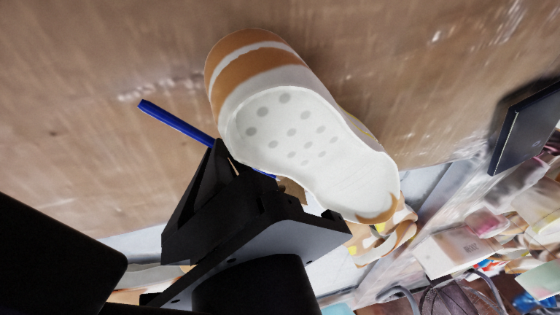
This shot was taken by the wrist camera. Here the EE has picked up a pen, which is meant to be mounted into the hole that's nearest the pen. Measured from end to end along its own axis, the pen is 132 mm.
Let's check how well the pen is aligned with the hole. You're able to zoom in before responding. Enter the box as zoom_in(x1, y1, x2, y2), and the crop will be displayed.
zoom_in(240, 130, 340, 230)
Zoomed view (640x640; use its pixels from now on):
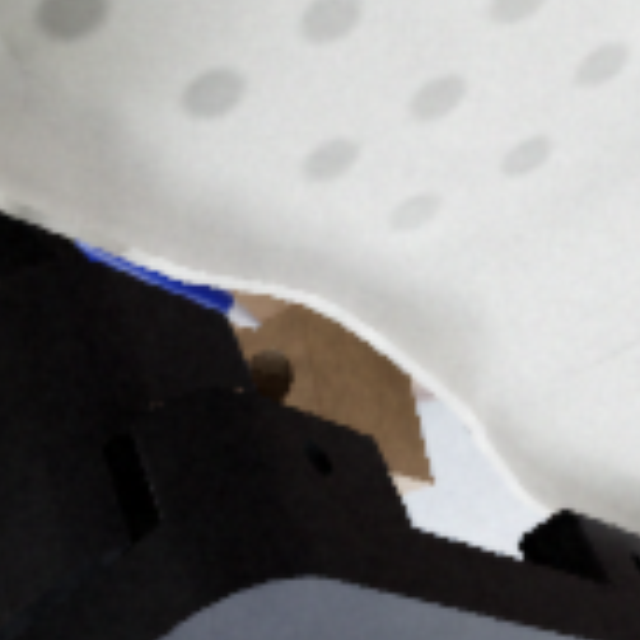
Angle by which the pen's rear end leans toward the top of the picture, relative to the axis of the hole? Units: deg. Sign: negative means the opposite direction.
7
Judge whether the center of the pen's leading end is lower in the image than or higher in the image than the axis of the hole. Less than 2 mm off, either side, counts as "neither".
higher
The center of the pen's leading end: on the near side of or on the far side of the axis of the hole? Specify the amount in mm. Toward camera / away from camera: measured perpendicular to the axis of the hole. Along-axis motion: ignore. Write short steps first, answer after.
Leading end at (257, 324), hole at (267, 379)
Gap along the axis ≈ 15.6 mm
Pushed straight in, it lands at (308, 344)
Its miss has a component of 28.6 px to the near side
Scale that way ≈ 5.14 px/mm
Offset = 28.6 / 5.14 = 5.6 mm
So: 5.6 mm to the near side
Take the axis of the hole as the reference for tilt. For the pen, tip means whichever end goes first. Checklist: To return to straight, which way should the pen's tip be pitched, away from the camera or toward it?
The tip should be pitched 14° away from the camera.
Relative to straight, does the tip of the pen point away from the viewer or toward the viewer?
toward
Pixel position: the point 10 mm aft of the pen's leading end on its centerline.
(212, 300)
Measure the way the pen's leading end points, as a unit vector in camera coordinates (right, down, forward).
[0.67, 0.43, 0.61]
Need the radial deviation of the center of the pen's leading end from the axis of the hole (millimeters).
9.4
